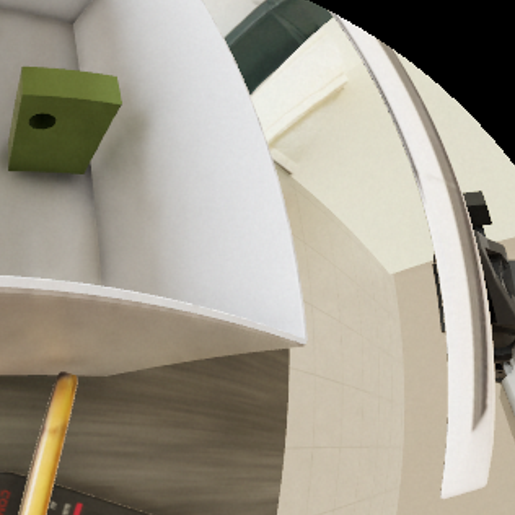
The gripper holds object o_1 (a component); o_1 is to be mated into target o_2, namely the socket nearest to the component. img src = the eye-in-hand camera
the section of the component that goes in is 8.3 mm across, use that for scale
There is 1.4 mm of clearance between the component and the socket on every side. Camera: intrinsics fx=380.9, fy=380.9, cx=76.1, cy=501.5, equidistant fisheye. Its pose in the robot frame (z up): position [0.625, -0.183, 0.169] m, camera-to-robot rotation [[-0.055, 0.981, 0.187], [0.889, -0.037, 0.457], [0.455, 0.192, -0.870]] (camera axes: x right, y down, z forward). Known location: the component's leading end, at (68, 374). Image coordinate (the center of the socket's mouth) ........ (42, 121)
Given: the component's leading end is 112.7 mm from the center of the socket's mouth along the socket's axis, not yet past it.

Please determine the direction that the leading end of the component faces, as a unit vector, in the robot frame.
[-0.98, 0.21, 0.03]
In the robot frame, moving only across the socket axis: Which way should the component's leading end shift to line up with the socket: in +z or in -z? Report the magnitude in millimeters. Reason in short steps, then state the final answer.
Move right ≈ -3.7 mm, along [-0.12, 0.89, 0.43]
Move away from the camera ≈ -0.4 mm, along [-0.06, 0.43, -0.90]
z: -3.7 × 0.43 + -0.4 × -0.9 = -1.2 mm
Answer: 1.2 mm -z
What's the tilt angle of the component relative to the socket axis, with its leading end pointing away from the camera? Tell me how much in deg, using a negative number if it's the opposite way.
7
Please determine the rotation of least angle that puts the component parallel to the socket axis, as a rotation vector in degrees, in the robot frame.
[0, -2, 20]
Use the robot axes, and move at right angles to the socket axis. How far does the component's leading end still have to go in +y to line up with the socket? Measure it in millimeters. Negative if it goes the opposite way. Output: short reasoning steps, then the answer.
Move right ≈ -3.7 mm, along [-0.12, 0.89, 0.43]
Move away from the camera ≈ -0.4 mm, along [-0.06, 0.43, -0.90]
y: -3.7 × 0.89 + -0.4 × 0.43 = -3.5 mm
Answer: -3.5
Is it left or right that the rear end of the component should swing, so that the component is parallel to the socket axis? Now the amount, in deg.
18 deg right
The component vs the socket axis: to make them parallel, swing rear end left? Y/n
No
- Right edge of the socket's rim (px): (56, 120)
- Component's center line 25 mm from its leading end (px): (49, 444)
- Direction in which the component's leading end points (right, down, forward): [0.25, -0.96, -0.11]
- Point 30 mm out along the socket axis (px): (45, 172)
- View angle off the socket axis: 47 deg
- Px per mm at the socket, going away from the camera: 1.4
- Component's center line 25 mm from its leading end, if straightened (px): (73, 446)
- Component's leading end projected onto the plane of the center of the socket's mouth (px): (51, 121)
